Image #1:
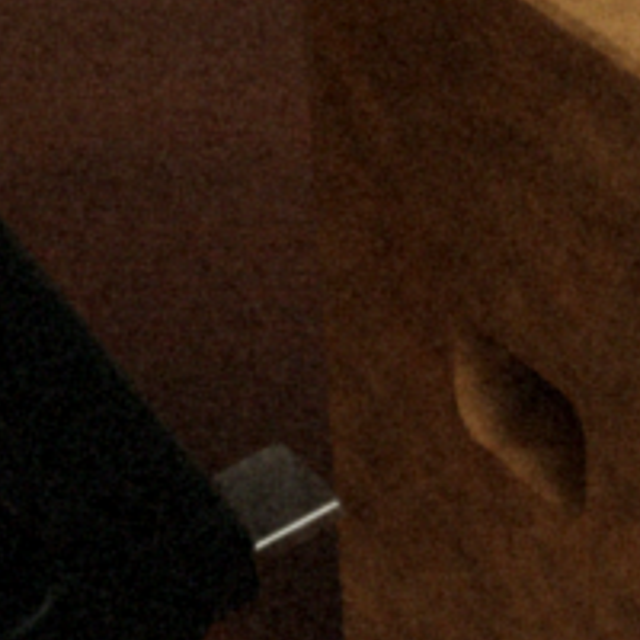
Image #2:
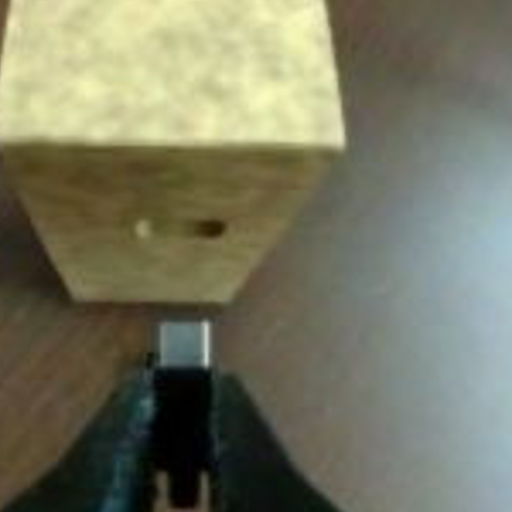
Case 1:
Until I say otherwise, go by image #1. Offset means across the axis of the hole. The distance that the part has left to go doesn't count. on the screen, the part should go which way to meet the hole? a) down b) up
a
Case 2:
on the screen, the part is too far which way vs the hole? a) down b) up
b
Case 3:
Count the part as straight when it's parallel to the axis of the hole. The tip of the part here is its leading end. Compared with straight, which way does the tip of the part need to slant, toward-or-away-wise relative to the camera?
Away from the camera
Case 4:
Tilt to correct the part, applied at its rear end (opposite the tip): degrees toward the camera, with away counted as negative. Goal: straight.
3.8°
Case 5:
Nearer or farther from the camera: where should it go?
farther
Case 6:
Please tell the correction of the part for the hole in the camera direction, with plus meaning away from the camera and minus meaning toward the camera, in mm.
+2.7 mm
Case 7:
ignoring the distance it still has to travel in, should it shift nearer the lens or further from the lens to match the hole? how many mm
further from the lens, 2.7 mm
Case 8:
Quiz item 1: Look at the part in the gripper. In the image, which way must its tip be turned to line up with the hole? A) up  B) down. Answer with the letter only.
B
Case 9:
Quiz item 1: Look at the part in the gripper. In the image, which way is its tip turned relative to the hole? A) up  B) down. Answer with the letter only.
A
